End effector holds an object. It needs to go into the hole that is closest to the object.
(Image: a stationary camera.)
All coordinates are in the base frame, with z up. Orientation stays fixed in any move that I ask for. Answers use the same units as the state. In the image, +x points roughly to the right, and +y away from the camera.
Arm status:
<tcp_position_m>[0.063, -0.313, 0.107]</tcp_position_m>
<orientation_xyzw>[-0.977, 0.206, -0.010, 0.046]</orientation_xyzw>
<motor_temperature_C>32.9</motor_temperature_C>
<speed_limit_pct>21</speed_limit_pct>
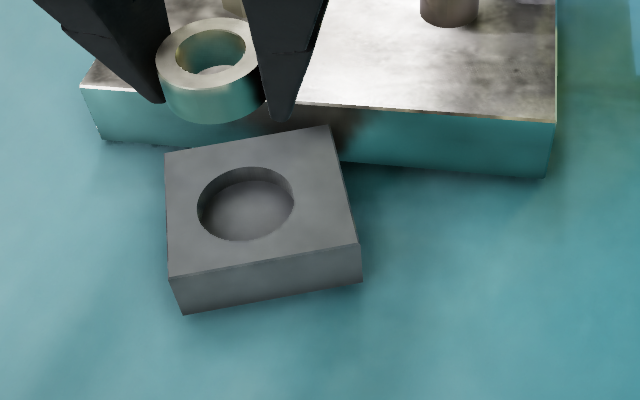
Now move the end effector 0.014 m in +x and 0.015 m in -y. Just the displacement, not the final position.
[0.014, -0.015, 0.000]
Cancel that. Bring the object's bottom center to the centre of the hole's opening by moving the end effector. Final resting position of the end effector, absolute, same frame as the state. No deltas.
[0.062, -0.306, 0.059]
